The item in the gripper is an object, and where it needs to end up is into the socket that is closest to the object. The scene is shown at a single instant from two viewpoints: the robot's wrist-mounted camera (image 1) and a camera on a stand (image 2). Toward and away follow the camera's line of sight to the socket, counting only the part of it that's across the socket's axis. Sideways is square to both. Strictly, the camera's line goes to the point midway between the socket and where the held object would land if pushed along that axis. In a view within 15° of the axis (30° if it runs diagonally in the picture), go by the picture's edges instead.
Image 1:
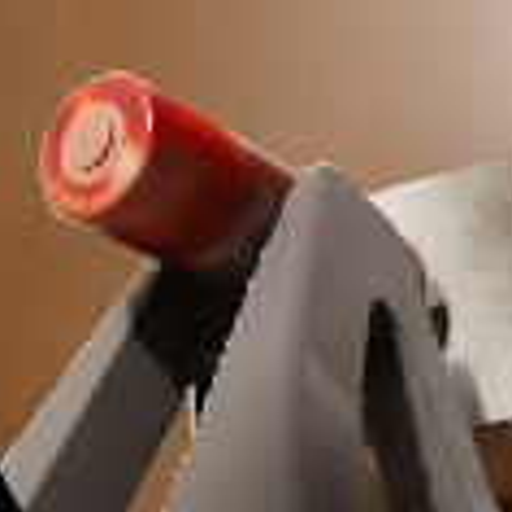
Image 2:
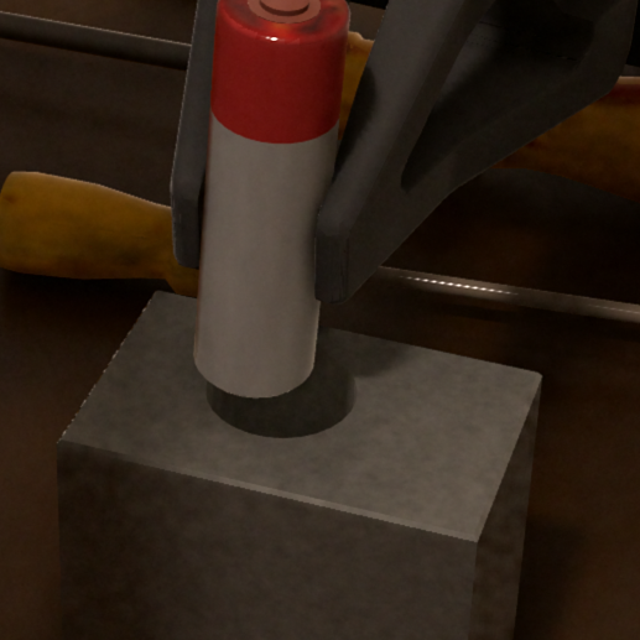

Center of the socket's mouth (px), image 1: (381, 330)
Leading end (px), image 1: (376, 290)
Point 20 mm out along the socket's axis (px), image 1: (296, 288)
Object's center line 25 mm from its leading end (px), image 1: (250, 225)
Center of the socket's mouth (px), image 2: (281, 389)
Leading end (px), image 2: (253, 361)
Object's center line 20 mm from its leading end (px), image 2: (265, 225)
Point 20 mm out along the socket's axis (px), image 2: (286, 252)
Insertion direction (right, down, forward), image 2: [-0.05, 0.83, 0.55]
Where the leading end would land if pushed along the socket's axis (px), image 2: (252, 399)
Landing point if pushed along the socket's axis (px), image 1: (398, 302)
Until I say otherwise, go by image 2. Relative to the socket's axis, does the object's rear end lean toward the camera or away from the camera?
Toward
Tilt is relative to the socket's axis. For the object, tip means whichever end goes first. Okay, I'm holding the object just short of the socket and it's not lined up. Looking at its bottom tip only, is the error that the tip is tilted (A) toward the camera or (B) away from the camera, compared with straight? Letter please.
B
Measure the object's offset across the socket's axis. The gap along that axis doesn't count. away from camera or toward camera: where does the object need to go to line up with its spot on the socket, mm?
away from camera, 2.0 mm
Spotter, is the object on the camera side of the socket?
Yes
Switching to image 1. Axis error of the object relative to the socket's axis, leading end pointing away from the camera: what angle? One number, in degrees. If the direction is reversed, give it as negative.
-3.7
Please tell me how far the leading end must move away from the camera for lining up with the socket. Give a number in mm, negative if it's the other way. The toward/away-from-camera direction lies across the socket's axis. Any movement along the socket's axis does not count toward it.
0.3
